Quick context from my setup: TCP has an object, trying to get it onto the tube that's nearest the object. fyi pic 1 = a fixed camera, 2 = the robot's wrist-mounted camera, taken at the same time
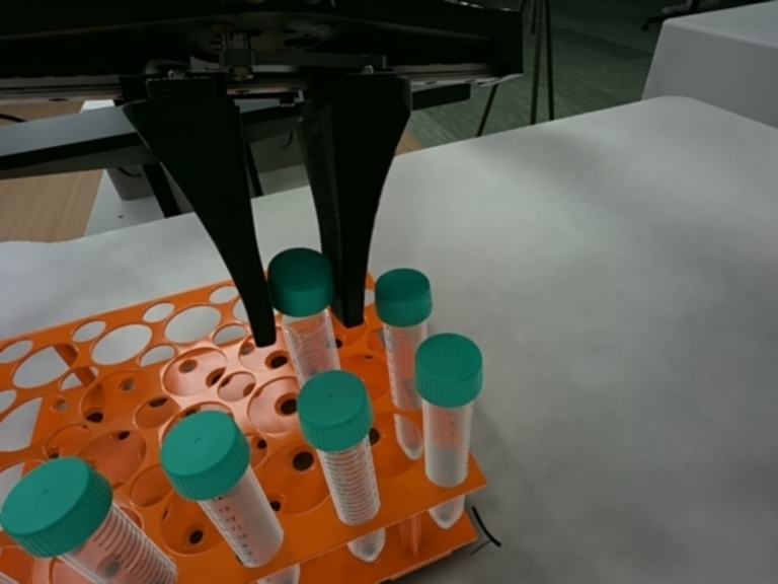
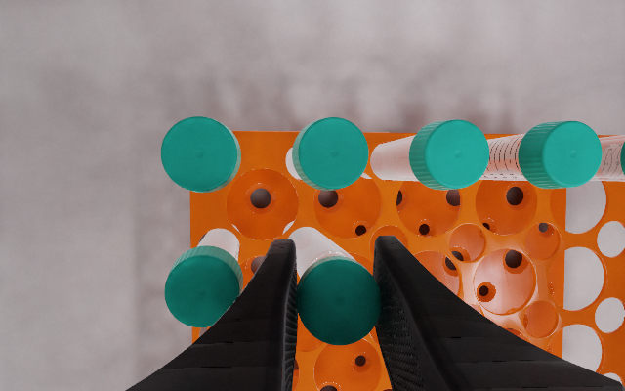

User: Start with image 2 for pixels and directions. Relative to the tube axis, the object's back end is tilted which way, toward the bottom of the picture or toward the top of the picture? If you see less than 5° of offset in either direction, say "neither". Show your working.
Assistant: Leading end at (336, 297)
10 mm back along its center line: (339, 301)
If it were straight, that would be at (345, 309)
The difference has a component of 7.7 px toward the top of the picture
At about 4.18 px/mm, that's 7.7 / 4.18 = 1.8 mm
Its back end leans asin(1.8 / 10) = 10° that way, so its leading end points toward the bottom of the picture
Final answer: Up
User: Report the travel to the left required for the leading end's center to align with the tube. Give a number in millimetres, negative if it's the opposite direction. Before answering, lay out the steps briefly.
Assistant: Leading end at (336, 297), tube at (333, 279)
Gap along the axis ≈ 9.5 mm
Pushed straight on, it lands at (330, 288)
Its miss has a component of 3.0 px to the left
Scale that way ≈ 3.51 px/mm
Offset = 3.0 / 3.51 = 0.9 mm
Final answer: -0.9
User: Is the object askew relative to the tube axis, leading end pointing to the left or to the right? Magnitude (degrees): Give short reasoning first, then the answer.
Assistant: Leading end at (336, 297)
10 mm back along its center line: (339, 301)
If it were straight, that would be at (345, 309)
The difference has a component of 5.6 px to the left
At about 4.16 px/mm, that's 5.6 / 4.16 = 1.3 mm
Its back end leans asin(1.3 / 10) = 7° that way, so its leading end points to the right
Final answer: 7° right
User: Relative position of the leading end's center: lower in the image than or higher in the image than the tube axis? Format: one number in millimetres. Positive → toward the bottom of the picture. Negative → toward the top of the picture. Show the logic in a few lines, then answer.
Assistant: Leading end at (336, 297), tube at (333, 279)
Gap along the axis ≈ 9.5 mm
Pushed straight on, it lands at (330, 288)
Its miss has a component of 9.0 px toward the bottom of the picture
Scale that way ≈ 3.53 px/mm
Offset = 9.0 / 3.53 = 2.5 mm
Final answer: 2.5
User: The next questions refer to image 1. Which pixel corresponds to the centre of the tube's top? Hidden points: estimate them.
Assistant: (305, 319)
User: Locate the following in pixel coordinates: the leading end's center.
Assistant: (300, 292)
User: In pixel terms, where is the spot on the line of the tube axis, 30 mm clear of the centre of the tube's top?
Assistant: (286, 245)
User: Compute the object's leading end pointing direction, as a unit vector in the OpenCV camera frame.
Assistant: [-0.12, 0.66, 0.74]
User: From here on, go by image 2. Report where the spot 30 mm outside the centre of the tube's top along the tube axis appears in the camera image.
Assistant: (359, 312)
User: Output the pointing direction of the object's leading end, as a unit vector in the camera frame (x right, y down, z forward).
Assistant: [0.00, 0.14, 0.99]
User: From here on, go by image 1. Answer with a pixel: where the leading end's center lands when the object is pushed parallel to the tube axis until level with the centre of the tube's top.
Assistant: (306, 313)
